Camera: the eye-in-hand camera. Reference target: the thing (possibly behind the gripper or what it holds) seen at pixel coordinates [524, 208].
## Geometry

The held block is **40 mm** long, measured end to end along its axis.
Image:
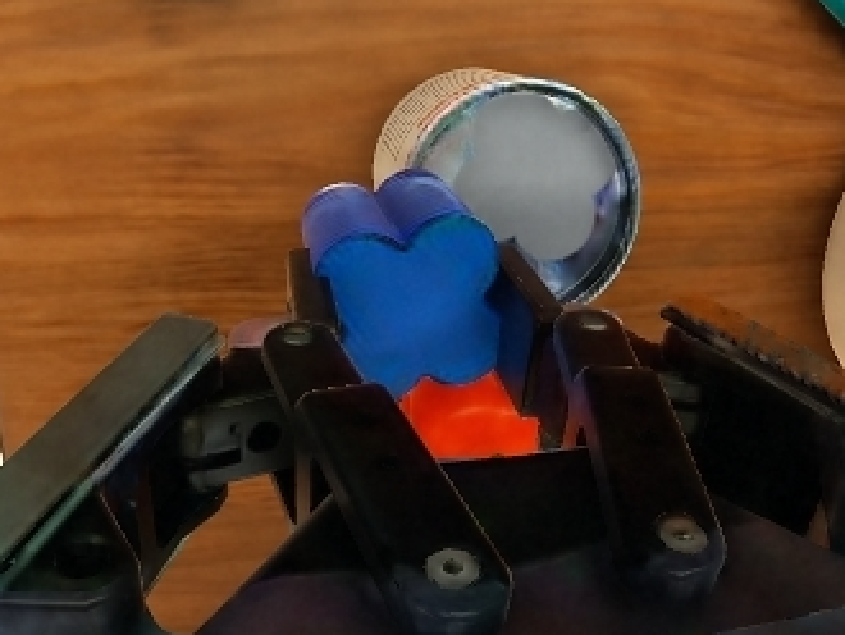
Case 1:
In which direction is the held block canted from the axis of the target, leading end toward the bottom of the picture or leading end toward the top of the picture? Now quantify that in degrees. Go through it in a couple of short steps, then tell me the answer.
Leading end at [383, 249]
30 mm back along its center line: [406, 294]
If it were straight, that would be at [401, 287]
The difference has a component of 7.4 px toward the bottom of the picture
At about 4.63 px/mm, that's 7.4 / 4.63 = 1.6 mm
Its back end leans asin(1.6 / 30) = 3° that way, so its leading end points toward the top of the picture
Final answer: up, 3 degrees

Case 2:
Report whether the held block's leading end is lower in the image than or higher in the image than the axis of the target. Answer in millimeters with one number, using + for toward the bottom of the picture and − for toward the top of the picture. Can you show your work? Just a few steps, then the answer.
Leading end at [383, 249], target at [524, 208]
Gap along the axis ≈ 2.7 mm
Pushed straight in, it lands at [382, 246]
Its miss has a component of 38.9 px toward the bottom of the picture
Scale that way ≈ 3.98 px/mm
Offset = 38.9 / 3.98 = 9.8 mm
Final answer: 9.8

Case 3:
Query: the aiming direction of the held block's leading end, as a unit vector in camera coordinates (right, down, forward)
[-0.04, -0.32, 0.95]

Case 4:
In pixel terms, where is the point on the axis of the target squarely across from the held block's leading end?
[528, 210]

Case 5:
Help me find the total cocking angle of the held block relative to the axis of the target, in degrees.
4 degrees
